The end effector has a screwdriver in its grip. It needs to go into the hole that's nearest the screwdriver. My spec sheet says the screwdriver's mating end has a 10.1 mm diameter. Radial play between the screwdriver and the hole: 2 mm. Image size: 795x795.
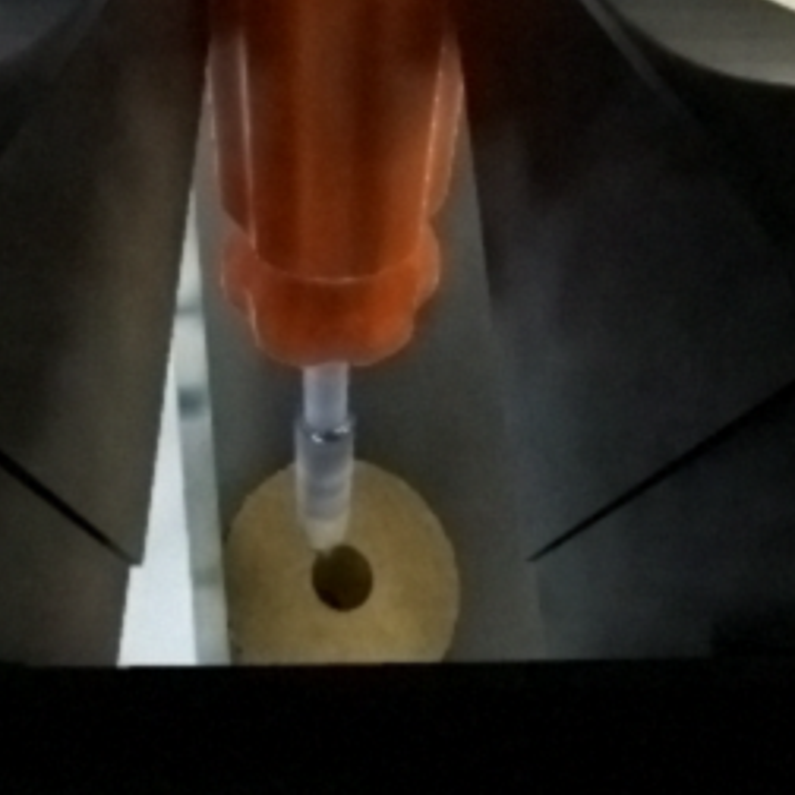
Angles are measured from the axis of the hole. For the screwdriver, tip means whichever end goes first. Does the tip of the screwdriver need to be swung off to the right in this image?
No.
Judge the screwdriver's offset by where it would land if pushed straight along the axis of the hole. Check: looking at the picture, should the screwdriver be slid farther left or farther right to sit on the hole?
Farther right
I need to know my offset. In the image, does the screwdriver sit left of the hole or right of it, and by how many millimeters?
Left of it, 10.5 mm
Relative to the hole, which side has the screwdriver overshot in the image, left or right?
Left
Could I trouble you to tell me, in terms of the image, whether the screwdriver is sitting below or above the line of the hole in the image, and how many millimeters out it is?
Below, 4.4 mm
